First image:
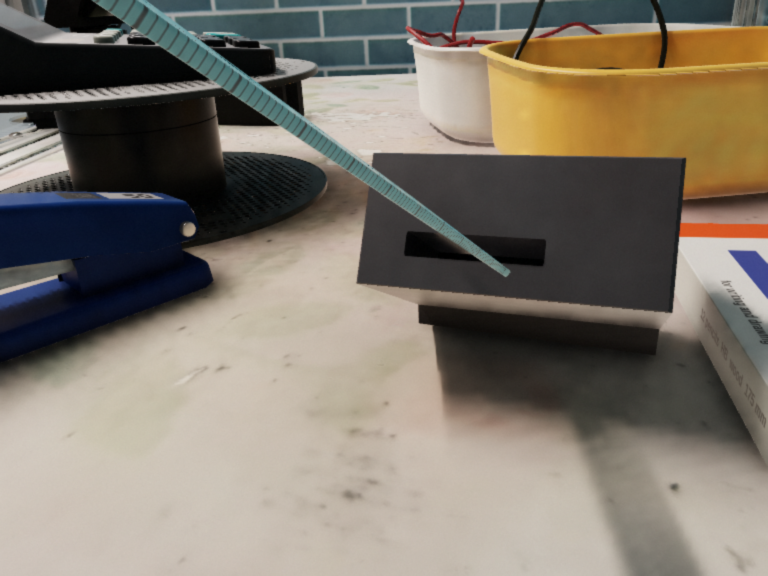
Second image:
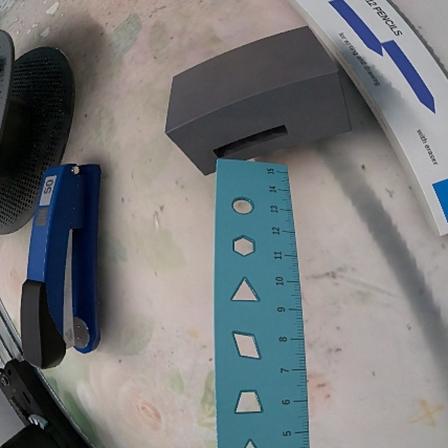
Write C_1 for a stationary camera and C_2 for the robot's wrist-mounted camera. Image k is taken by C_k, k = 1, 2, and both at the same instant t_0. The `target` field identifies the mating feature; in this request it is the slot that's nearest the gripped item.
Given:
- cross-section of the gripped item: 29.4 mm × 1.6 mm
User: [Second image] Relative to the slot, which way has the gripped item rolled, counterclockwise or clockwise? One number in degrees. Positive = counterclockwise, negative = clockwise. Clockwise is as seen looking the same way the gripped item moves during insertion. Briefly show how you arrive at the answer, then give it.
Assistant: Across its leading end, its midline runs from (216, 159) to (286, 166)
Matched to the slot, that would run from (220, 172) to (286, 152)
So it's rolled about 32° clockwise
So: -32
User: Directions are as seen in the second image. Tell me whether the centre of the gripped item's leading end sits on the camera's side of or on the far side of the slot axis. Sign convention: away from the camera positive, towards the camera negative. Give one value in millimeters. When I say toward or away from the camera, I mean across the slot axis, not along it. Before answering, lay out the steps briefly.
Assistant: The second image: leading end at (252, 162), slot at (250, 141)
The first image: leading end at (457, 235), slot at (472, 247)
Let g be the gap along the axis, d the offset away from the second image's camera, and s the offset to the right in the second image
s ≈ -0.3 mm
In the second image it looks 9.2 mm out along the axis: 0.65 g + 0.76 d = 9.2
In the first image it looks 0.0 mm across the axis (down is positive): 0.95 d - 0.31 s = 0.0
Solving: g = 14.3 mm, d = -0.1 mm
So: -0.1
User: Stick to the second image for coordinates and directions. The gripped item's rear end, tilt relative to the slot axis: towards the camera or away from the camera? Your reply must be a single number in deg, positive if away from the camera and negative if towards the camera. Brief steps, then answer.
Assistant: If it were straight, the gripped item would be seen about 45° from end-on
It's seen about 45° from end-on
Its rear end leans 45 - 45 = 0°
So: 0
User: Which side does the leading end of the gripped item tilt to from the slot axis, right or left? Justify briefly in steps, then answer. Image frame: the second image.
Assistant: Leading end at (252, 162)
50 mm back along its center line: (257, 267)
If it were straight, that would be at (266, 266)
The difference has a component of 9.1 px left
At about 2.94 px/mm, that's 9.1 / 2.94 = 3.1 mm
Its rear end leans asin(3.1 / 50) = 4° that way, so its leading end points right
So: Right
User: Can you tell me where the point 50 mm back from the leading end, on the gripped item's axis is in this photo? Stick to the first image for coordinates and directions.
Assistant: (358, 165)
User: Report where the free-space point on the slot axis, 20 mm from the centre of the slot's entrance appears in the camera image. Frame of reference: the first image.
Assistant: (452, 230)
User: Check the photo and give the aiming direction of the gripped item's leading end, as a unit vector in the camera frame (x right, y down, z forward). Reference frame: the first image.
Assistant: [0.40, 0.14, 0.91]
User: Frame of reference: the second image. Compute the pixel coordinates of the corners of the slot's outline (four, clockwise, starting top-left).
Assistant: (212, 150), (284, 124), (288, 134), (218, 158)
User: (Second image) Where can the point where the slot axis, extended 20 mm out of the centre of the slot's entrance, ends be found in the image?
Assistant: (254, 171)
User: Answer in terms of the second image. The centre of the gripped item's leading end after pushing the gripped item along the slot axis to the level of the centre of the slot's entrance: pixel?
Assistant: (249, 141)
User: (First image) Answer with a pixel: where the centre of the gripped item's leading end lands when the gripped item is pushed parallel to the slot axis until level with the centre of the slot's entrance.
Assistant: (471, 247)
